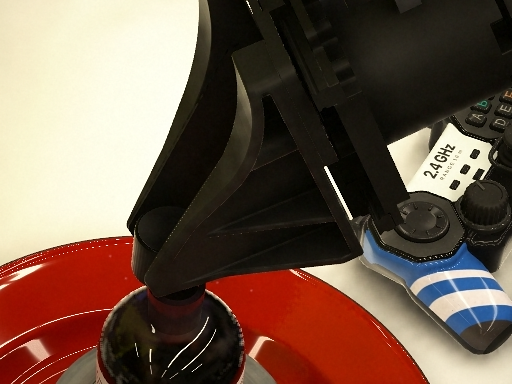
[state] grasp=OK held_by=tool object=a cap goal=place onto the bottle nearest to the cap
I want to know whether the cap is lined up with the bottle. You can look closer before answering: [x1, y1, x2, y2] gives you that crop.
[100, 190, 250, 340]
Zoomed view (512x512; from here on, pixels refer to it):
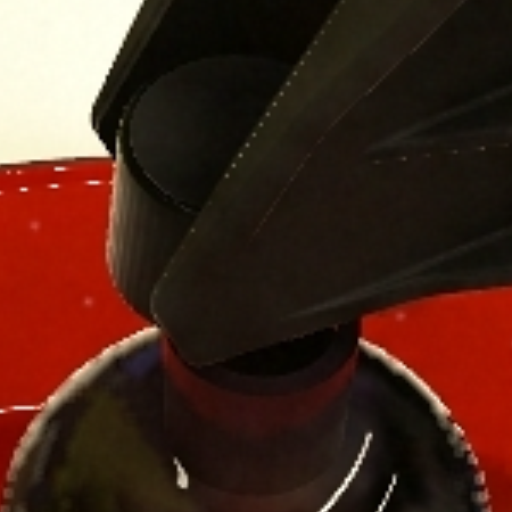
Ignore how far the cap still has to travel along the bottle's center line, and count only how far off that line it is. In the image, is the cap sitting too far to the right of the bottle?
No
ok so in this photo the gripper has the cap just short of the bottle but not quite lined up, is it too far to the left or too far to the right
too far to the left
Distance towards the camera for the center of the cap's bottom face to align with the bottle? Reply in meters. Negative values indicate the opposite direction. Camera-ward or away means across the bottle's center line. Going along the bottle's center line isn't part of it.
0.0059
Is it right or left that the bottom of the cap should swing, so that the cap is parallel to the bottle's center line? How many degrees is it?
Right, 1°
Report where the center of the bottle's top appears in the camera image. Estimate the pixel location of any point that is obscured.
(262, 320)
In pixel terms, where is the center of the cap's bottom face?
(226, 259)
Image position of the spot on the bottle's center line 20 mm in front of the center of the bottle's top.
(270, 198)
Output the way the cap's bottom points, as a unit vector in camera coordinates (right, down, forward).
[-0.09, 0.71, 0.70]
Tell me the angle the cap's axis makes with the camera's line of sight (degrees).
43°
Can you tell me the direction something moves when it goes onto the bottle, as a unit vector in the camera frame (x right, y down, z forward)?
[-0.08, 0.70, 0.71]
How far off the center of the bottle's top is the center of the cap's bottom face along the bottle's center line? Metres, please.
0.0031 m
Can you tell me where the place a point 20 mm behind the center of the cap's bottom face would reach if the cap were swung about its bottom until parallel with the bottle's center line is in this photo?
(233, 136)
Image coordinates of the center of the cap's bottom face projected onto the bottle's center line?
(263, 301)
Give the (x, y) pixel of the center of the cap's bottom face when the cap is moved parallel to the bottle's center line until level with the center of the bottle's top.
(225, 278)
